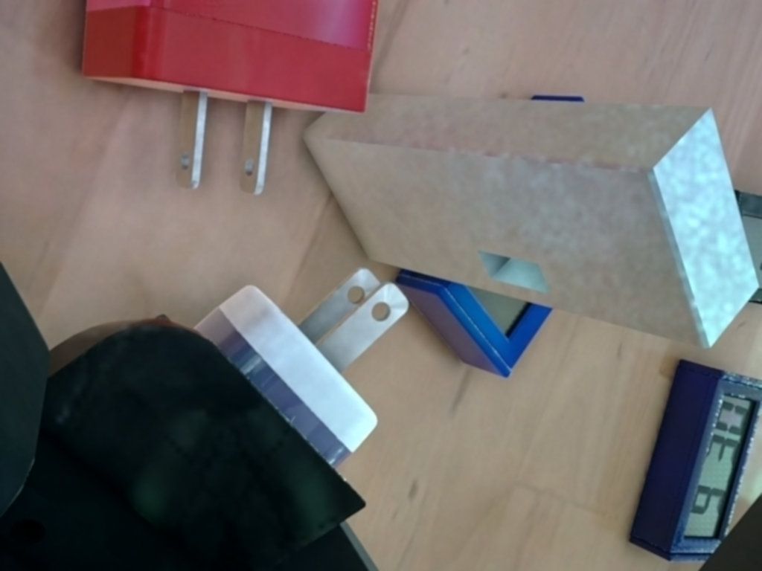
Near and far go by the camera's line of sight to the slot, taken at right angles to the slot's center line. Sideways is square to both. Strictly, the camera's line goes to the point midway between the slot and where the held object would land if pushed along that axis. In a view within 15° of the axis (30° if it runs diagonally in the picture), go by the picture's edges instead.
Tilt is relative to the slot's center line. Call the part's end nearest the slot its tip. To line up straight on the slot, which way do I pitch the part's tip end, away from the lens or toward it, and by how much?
Away from the lens, 15.6°
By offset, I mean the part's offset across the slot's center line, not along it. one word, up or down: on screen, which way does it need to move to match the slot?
down
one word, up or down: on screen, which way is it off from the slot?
up
